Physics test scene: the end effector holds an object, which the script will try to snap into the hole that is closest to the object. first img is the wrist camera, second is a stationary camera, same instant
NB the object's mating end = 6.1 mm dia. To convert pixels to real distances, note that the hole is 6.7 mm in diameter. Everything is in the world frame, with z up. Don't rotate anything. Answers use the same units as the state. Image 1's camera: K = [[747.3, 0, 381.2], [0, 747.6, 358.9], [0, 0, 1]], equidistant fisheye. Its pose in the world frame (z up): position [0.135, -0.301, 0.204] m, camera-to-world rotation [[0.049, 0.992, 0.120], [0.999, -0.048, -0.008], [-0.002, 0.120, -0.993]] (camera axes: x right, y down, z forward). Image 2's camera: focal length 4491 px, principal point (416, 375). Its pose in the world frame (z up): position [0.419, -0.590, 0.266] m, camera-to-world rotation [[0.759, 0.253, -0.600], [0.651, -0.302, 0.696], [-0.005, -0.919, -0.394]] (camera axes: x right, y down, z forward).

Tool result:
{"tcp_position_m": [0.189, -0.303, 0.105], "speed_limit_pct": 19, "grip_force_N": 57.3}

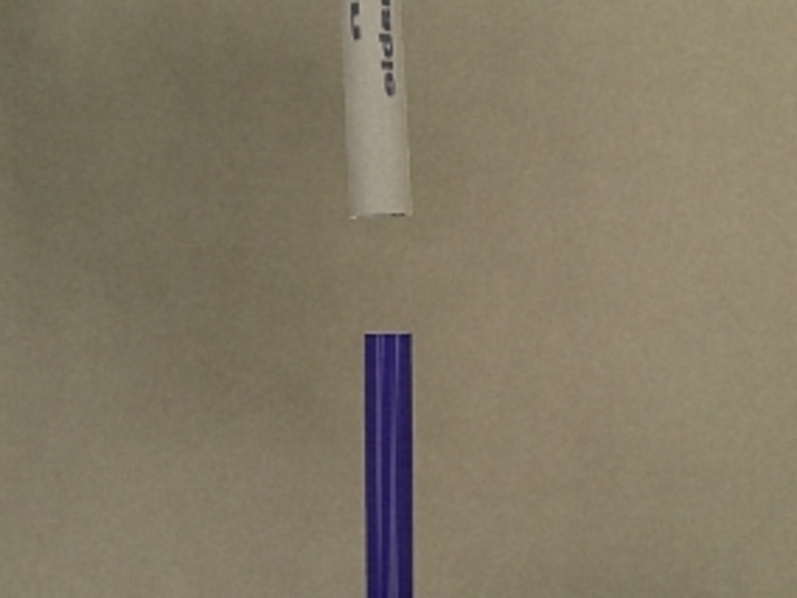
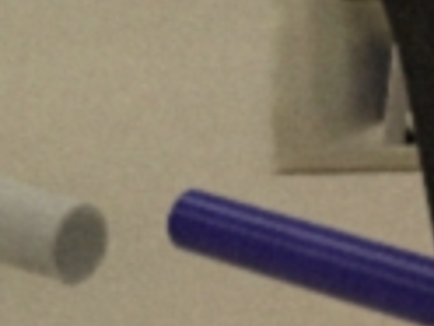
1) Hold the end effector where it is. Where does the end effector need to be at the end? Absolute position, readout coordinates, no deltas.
[0.189, -0.303, 0.105]
